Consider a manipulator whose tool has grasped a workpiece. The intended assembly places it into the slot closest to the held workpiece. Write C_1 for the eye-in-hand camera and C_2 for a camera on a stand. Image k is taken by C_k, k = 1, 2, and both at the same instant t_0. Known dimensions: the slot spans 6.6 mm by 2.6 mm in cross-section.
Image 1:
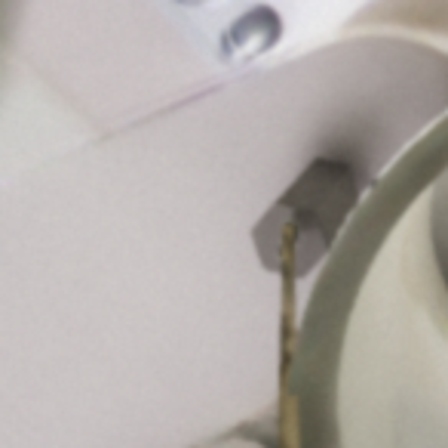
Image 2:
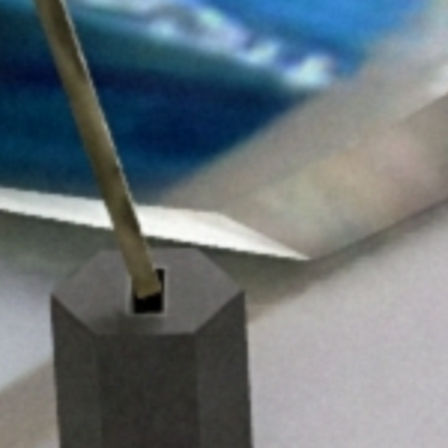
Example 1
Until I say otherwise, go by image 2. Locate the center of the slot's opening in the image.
[147, 291]
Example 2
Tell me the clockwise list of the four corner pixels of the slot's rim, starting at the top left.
[131, 269], [164, 268], [163, 312], [129, 313]
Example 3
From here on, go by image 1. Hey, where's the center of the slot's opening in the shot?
[288, 241]
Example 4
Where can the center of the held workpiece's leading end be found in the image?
[287, 228]
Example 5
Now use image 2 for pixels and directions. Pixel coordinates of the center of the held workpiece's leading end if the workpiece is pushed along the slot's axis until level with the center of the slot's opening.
[150, 310]
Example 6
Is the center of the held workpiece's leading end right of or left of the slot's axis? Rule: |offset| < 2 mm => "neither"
neither
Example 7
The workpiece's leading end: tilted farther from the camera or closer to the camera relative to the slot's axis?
closer
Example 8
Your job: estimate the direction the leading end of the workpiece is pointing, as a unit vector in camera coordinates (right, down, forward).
[0.30, 0.86, 0.42]
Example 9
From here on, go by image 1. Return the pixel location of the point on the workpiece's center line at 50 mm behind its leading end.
[287, 397]
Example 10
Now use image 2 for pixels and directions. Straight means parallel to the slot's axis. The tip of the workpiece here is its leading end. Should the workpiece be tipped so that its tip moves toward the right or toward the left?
Its tip should move toward the left.
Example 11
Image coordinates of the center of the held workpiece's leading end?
[149, 292]
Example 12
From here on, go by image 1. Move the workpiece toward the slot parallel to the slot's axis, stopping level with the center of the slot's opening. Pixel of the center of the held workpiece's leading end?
[290, 225]
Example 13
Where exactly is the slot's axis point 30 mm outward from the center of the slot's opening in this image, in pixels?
[240, 308]
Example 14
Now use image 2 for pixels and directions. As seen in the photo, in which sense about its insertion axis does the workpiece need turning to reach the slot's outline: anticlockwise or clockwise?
clockwise
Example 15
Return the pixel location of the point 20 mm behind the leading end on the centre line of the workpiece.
[72, 69]
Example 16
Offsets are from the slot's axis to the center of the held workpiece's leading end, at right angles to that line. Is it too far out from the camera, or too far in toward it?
Too far in toward the camera, 3.0 mm.
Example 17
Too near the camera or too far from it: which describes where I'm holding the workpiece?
Too near the camera.
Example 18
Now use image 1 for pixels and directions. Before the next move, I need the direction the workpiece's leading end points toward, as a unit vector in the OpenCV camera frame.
[-0.05, -0.24, 0.97]
